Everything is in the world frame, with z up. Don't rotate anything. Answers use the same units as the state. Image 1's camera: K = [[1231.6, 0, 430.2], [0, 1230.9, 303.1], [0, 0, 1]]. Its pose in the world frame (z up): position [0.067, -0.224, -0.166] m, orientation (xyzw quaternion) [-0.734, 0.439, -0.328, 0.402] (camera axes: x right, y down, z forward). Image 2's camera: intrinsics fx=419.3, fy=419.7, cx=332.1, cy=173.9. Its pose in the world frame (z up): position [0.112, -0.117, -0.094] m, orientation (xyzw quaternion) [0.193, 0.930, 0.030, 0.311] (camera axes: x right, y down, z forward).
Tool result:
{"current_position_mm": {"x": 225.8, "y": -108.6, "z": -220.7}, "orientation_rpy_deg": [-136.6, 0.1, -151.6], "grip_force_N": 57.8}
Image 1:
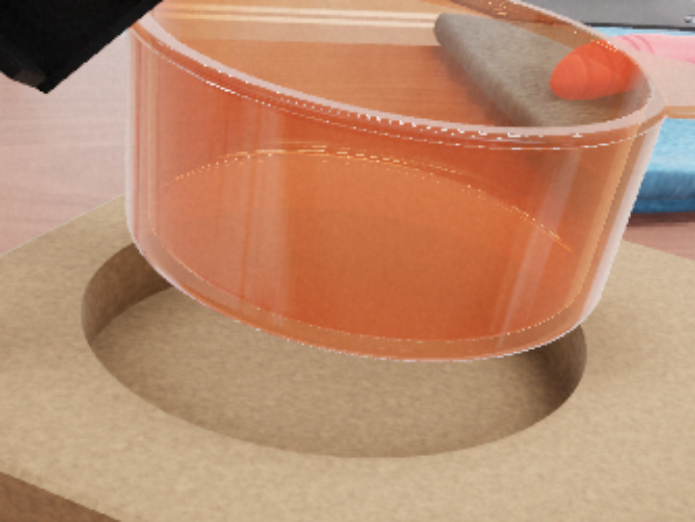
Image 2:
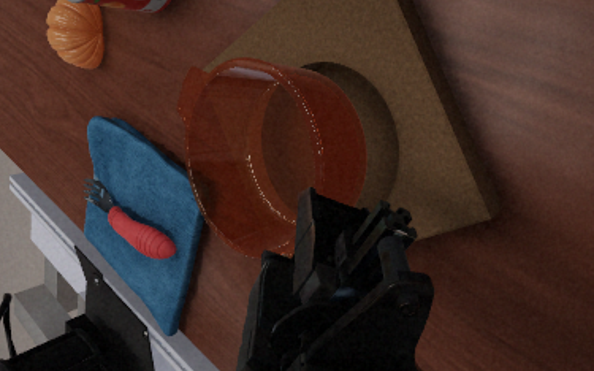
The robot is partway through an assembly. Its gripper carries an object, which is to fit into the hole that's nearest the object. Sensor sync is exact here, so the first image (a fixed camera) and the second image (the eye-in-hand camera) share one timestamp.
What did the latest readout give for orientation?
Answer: [-136.6, 0.1, -151.6]
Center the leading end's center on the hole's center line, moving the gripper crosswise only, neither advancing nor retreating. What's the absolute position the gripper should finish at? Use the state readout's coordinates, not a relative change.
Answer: {"x": 220.8, "y": -107.0, "z": -220.7}
